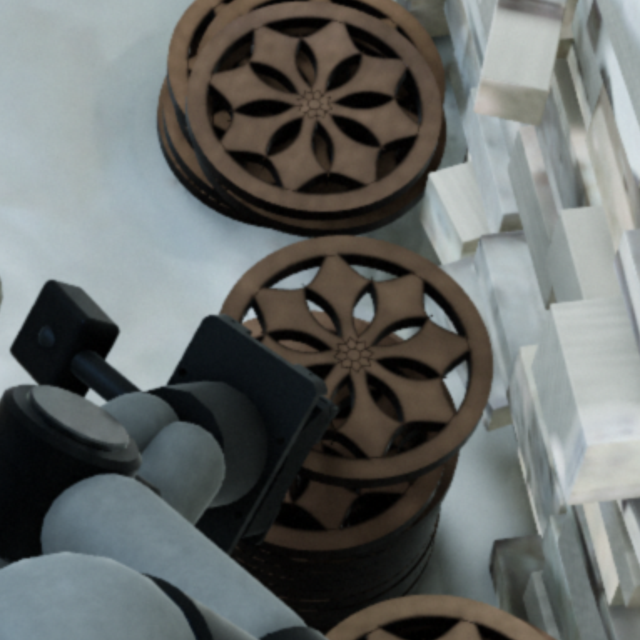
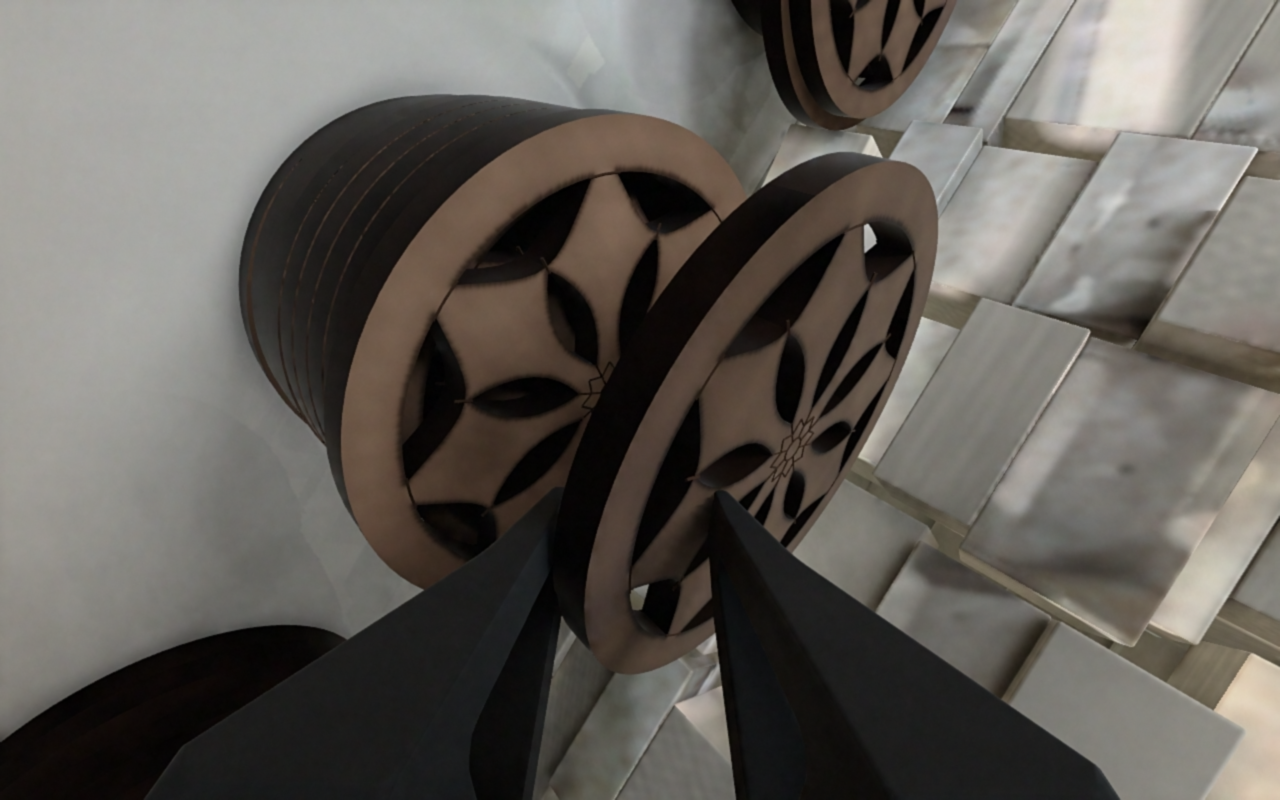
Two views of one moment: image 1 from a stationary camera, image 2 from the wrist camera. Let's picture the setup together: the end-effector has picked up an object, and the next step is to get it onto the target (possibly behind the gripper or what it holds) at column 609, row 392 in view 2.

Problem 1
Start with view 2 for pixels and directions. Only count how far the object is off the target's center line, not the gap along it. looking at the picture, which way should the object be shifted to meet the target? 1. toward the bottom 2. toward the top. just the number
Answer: 1
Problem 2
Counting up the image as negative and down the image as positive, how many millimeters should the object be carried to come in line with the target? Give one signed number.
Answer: +12.3 mm
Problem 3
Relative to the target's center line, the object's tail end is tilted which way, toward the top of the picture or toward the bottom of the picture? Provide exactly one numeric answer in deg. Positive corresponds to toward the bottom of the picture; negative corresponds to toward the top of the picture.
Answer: 1
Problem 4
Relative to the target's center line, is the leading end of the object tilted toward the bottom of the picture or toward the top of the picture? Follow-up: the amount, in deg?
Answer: 1 degree up
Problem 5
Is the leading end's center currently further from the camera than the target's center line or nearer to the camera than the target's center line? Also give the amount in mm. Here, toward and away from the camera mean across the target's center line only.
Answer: 18.8 mm further
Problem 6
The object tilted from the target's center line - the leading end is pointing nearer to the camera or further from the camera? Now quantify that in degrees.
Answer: 1 degree nearer
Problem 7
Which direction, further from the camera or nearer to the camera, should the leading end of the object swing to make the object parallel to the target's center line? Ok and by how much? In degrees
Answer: 1 degree further
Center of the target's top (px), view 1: (310, 427)
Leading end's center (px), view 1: (351, 364)
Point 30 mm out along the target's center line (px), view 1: (317, 397)
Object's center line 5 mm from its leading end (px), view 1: (352, 359)
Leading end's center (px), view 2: (761, 430)
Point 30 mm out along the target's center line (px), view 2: (690, 444)
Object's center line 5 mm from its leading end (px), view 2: (777, 439)
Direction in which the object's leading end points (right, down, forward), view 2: [-0.69, -0.45, 0.56]
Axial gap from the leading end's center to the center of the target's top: 35.7 mm
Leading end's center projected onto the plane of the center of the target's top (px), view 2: (665, 375)
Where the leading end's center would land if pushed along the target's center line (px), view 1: (343, 401)
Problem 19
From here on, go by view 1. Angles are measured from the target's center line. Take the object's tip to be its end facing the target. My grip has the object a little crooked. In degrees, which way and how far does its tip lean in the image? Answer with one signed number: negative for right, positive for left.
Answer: 2°
